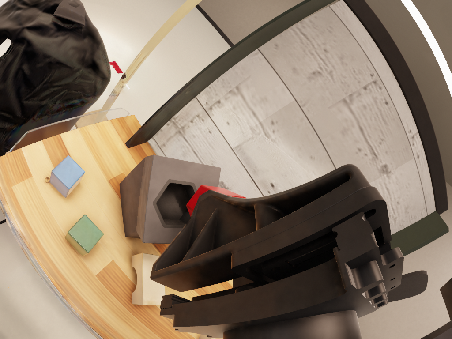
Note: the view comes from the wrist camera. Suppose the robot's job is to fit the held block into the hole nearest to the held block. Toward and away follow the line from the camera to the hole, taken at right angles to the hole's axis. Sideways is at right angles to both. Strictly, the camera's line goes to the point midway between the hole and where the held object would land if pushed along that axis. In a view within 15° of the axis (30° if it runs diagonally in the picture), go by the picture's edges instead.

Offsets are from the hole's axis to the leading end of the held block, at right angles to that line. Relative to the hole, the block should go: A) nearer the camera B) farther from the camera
A
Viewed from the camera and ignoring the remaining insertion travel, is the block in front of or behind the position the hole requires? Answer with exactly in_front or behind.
behind
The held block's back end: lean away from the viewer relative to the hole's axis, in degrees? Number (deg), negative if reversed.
-2
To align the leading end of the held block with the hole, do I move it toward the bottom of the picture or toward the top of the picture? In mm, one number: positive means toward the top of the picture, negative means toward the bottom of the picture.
-8.7
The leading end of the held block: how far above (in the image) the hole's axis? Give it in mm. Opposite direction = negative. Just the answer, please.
8.7
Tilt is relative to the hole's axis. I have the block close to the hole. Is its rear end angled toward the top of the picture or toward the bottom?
Bottom
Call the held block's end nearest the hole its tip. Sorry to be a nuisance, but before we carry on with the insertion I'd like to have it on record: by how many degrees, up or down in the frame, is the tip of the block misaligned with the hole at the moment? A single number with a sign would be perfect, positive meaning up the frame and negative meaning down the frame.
+8°
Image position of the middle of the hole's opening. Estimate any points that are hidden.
x=178, y=204
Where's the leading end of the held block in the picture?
x=208, y=206
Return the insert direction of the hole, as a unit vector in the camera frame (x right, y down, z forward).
[-0.55, 0.00, 0.84]
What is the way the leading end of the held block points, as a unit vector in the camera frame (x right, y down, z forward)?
[-0.47, -0.11, 0.87]
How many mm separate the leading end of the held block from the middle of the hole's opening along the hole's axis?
Can't tell exactly from this far: roughly 20 to 41 mm. A closer look would settle it.
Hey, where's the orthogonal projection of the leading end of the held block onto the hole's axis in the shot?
x=188, y=209
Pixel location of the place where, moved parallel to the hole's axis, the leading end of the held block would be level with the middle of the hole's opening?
x=196, y=202
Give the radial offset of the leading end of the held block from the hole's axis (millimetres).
18.9
